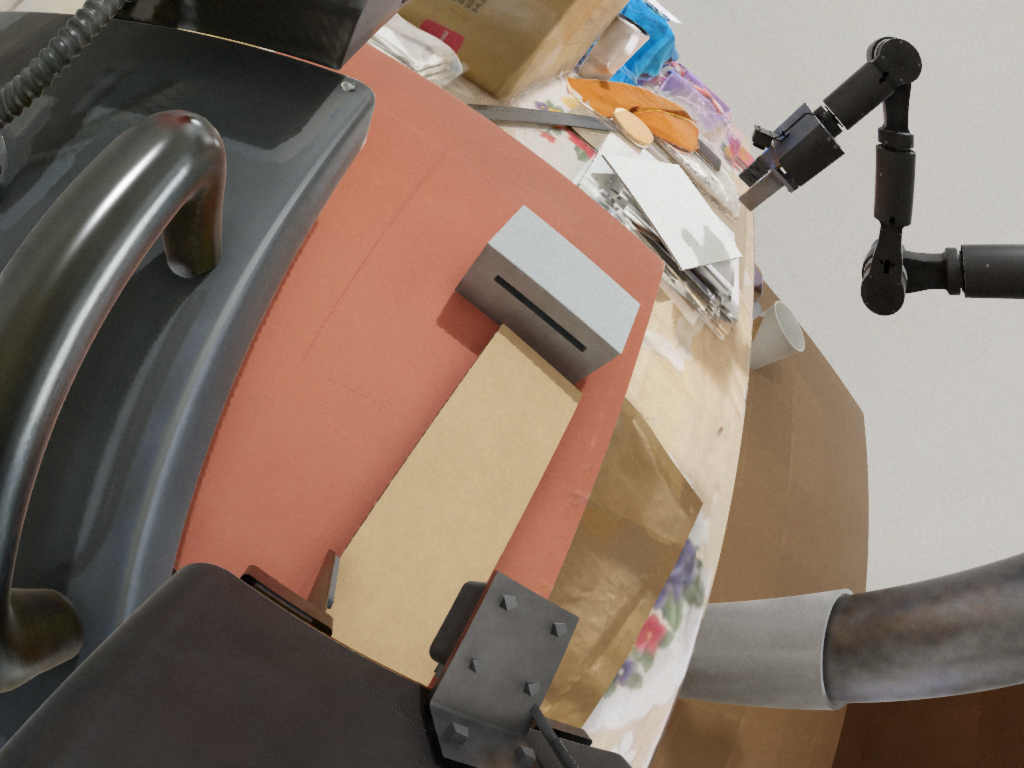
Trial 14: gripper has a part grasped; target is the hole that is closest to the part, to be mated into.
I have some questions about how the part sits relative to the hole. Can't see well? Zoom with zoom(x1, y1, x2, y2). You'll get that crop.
zoom(170, 180, 730, 740)
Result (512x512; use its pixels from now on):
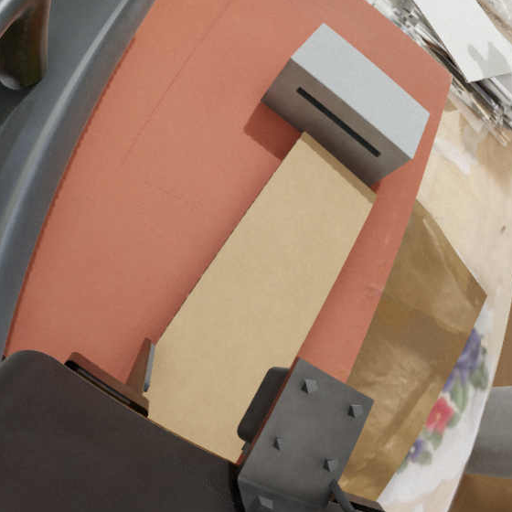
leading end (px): [341, 164]
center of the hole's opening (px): [339, 122]
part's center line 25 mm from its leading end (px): [323, 193]
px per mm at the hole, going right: 1.7
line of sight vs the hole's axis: 45 degrees
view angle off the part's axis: 51 degrees
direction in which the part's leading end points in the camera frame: [0.44, -0.70, 0.56]
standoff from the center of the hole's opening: 10.9 mm
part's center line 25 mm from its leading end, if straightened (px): [324, 193]
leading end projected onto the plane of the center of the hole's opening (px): [347, 153]
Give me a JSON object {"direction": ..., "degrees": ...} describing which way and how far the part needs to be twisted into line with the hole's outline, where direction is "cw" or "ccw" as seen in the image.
{"direction": "ccw", "degrees": 3}
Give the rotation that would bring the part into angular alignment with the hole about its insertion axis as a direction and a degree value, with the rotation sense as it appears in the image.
anticlockwise 3 deg
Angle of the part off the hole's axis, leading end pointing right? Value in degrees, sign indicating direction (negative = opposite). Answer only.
1
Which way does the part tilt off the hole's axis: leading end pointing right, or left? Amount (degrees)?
1 degree right
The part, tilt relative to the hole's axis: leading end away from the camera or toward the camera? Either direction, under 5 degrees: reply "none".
none
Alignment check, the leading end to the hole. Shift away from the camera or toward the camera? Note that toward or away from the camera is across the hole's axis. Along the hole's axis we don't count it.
toward
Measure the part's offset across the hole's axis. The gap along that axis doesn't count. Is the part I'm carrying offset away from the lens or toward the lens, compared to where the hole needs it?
It's offset away from the lens.
